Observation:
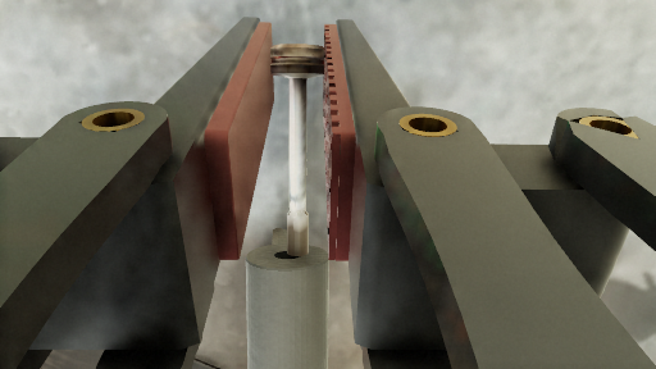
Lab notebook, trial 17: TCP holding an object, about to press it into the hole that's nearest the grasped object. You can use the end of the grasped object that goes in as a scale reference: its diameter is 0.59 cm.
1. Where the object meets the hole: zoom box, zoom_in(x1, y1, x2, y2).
zoom_in(240, 150, 380, 290)
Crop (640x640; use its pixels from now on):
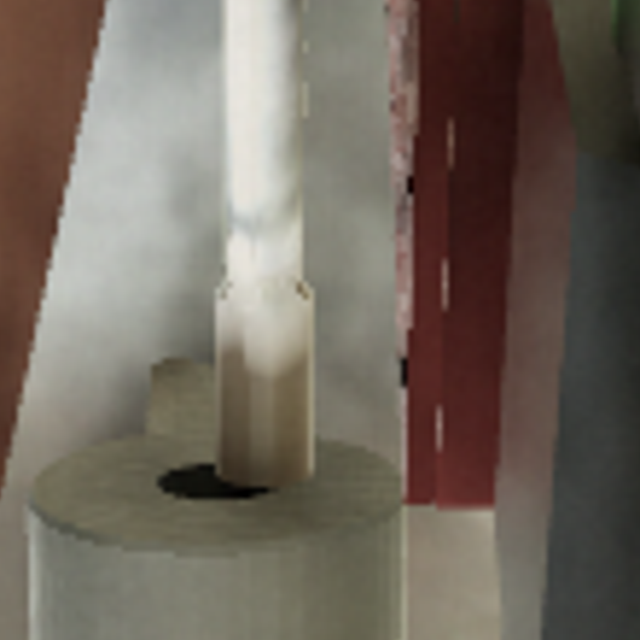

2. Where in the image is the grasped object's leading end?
[264, 471]

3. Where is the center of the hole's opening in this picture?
[218, 481]

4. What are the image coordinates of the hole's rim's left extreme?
[155, 482]

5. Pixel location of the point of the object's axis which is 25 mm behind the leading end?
[264, 61]

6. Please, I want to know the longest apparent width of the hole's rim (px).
125 px

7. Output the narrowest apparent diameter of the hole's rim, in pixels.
38 px

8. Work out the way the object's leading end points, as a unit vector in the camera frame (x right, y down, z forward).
[-0.01, 0.99, 0.17]

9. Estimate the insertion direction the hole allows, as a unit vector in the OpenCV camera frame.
[-0.01, 0.99, 0.16]

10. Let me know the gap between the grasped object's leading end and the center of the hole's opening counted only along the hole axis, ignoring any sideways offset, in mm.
1.2 mm

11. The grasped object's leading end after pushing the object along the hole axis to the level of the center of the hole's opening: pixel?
[264, 491]
